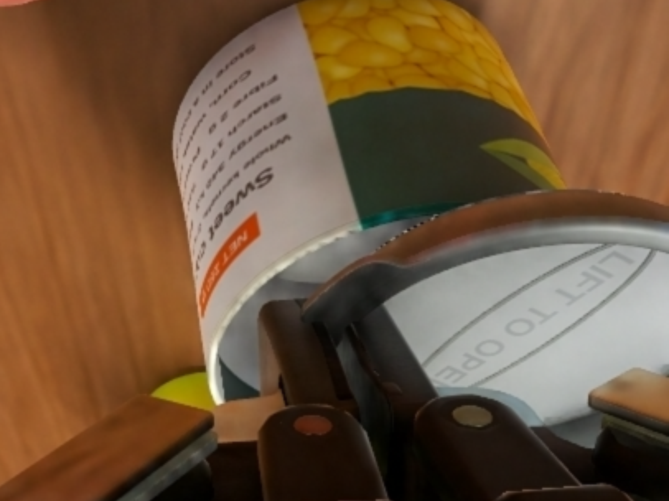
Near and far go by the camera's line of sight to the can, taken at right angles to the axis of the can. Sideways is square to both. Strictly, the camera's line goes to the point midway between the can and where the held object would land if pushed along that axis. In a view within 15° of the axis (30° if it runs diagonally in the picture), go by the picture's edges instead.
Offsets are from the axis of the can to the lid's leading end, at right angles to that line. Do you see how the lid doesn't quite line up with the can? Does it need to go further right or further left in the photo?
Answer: It needs to go further left.
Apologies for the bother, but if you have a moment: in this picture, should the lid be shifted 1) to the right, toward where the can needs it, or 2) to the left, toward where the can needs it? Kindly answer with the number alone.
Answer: 2
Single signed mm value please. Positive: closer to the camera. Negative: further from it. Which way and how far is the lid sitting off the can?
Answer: 6
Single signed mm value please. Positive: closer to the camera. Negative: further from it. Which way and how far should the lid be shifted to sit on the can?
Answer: -6
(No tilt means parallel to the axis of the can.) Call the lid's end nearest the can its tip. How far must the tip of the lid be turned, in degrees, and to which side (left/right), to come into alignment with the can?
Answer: 6.7 degrees, left
